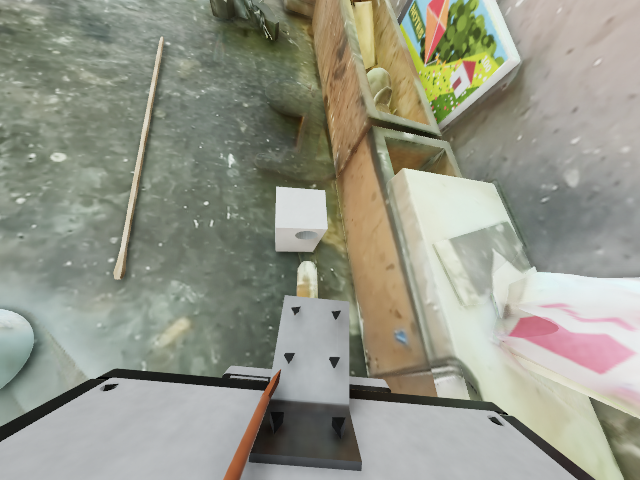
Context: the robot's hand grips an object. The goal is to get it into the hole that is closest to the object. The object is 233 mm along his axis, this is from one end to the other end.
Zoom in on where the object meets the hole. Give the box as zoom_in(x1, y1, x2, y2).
zoom_in(250, 210, 350, 310)
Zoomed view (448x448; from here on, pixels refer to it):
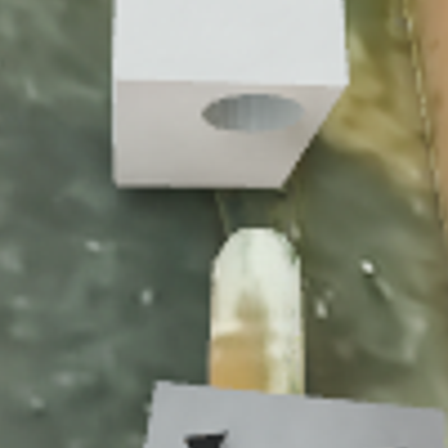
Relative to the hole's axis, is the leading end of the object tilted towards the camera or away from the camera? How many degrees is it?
0 deg
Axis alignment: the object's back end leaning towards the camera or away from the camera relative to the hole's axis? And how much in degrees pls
0 deg
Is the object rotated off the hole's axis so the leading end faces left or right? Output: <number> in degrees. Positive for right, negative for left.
1
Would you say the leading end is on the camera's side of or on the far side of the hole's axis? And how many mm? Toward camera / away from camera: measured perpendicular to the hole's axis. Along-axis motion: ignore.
Can't tell exactly from this view: somewhere between 1.0 mm to the camera's side and 12.0 mm to the far side. I'd look again from closer, or from another side.
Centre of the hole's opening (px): x=253, y=114
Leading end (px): x=256, y=234
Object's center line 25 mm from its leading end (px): x=257, y=354
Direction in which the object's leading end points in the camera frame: [-0.02, -0.95, 0.31]
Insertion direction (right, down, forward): [-0.05, -0.95, 0.32]
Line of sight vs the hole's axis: 70 deg
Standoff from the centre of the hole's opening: 26.0 mm
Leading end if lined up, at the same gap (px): x=256, y=230
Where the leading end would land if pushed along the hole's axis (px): x=253, y=119
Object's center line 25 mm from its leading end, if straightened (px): x=260, y=354
